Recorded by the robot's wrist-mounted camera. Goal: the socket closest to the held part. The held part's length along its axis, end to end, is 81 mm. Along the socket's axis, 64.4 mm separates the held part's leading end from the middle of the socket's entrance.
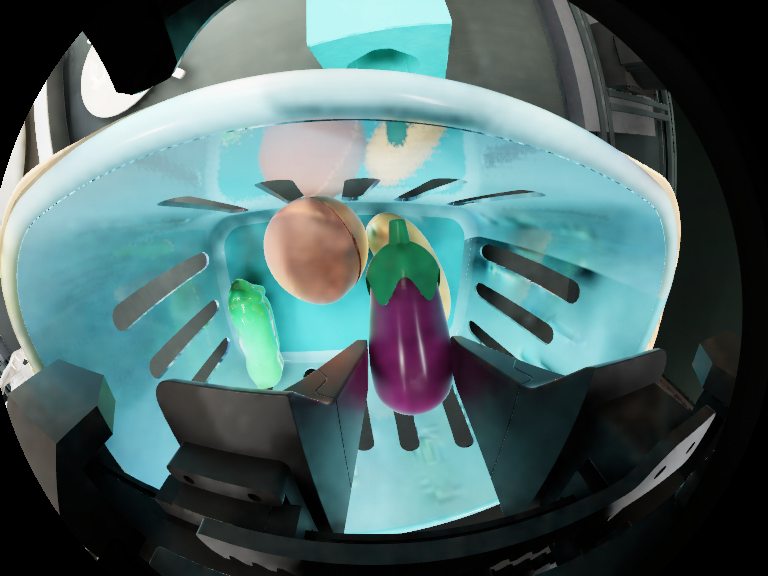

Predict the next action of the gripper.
Move the held part 2.4 mm to the right and 1.7 mm away from the viewer. Then push it straight in.
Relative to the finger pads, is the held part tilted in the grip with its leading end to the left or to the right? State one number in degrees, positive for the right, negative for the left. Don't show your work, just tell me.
-5
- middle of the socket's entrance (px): (383, 69)
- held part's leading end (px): (396, 218)
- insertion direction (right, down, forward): [-0.12, -0.97, -0.19]
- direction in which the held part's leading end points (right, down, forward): [-0.12, -0.97, -0.21]
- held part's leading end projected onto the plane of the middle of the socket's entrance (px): (376, 68)
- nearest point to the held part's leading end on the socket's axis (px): (403, 218)
